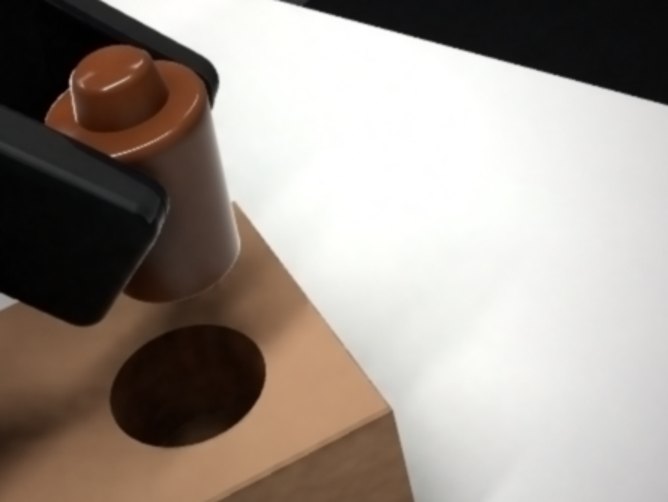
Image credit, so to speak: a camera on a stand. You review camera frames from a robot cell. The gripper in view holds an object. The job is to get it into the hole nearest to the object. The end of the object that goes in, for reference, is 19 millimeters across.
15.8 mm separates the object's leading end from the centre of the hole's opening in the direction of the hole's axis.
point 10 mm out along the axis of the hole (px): (167, 331)
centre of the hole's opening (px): (187, 383)
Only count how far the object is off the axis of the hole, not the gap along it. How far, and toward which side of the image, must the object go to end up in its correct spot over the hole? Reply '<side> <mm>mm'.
left 4.2mm
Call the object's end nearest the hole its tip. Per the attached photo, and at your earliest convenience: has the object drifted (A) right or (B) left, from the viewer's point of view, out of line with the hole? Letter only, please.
A
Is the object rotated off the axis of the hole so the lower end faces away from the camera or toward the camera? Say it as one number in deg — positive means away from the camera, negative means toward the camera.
-1.4
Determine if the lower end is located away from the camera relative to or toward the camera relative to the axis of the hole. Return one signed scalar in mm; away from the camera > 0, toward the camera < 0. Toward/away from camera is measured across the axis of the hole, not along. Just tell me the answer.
6.0
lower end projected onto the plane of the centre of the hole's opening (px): (205, 342)
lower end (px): (176, 258)
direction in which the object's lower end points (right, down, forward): [0.20, 0.76, 0.62]
